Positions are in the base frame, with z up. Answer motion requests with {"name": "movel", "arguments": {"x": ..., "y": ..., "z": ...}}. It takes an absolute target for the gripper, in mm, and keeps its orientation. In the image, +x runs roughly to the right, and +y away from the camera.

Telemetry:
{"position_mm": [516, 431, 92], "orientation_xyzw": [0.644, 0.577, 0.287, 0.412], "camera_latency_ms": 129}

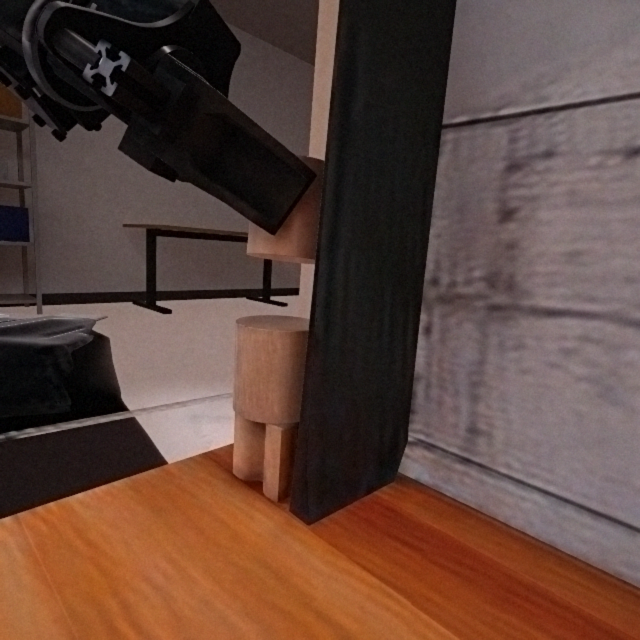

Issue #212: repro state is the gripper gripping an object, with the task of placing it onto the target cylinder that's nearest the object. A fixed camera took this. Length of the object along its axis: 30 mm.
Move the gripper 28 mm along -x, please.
{"name": "movel", "arguments": {"x": 488, "y": 431, "z": 92}}
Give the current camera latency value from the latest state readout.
129 ms
